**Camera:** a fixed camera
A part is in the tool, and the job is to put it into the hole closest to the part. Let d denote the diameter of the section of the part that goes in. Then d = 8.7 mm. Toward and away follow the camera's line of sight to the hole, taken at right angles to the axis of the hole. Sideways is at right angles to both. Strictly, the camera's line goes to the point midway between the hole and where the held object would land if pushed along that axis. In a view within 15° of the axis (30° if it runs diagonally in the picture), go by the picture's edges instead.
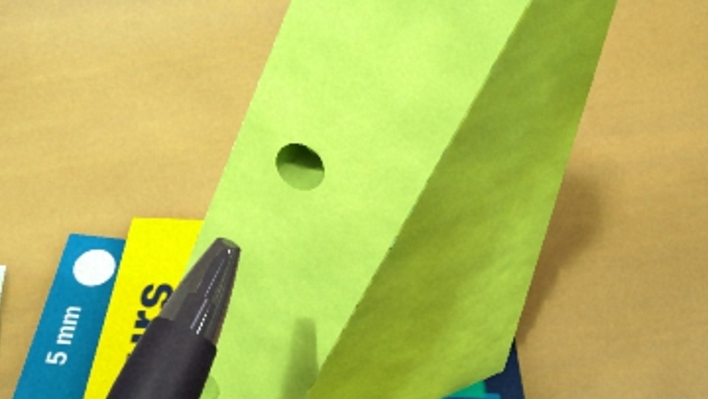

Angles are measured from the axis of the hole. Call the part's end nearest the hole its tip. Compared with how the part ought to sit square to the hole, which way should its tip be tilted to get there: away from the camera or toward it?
Away from the camera
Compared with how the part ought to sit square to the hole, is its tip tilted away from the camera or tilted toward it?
Toward it
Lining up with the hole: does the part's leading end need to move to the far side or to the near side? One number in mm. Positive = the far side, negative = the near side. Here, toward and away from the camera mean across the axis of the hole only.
5.9
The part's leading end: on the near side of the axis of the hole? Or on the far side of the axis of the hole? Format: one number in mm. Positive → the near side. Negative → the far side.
5.9
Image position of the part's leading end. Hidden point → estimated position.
(229,243)
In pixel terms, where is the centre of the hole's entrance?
(299,167)
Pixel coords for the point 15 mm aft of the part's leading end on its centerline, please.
(180,341)
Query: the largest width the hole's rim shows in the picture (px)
53 px
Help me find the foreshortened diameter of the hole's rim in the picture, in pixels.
42 px
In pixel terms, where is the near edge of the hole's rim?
(313,150)
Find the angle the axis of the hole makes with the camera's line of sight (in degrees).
36.9 degrees
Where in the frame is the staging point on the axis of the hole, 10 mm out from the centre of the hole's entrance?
(277,194)
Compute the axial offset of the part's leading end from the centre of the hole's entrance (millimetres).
32.4 mm
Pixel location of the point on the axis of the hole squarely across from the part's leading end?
(216,270)
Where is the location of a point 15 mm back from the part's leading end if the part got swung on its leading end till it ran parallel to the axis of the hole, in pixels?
(175,308)
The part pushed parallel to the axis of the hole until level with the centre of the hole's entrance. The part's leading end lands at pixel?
(312,142)
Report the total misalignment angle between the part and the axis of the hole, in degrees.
29.4 degrees
